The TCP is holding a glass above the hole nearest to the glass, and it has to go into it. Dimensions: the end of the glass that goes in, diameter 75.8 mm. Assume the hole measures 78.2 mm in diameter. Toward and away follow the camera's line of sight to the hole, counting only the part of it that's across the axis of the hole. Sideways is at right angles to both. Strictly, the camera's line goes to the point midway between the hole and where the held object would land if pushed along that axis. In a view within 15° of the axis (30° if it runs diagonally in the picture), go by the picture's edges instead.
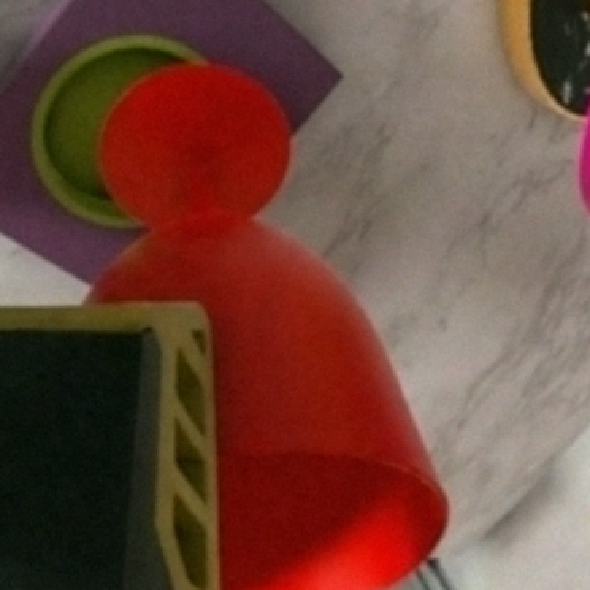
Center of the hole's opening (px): (135, 136)
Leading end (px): (195, 154)
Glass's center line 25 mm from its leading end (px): (199, 187)
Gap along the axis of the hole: 25.3 mm
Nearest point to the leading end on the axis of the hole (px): (146, 160)
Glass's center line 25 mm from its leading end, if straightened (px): (213, 181)
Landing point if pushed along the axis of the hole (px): (180, 131)
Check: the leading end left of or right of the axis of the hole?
Right
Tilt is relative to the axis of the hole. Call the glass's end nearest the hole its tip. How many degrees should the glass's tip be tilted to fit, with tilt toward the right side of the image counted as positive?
-12°
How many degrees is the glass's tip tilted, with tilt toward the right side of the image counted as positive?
12°
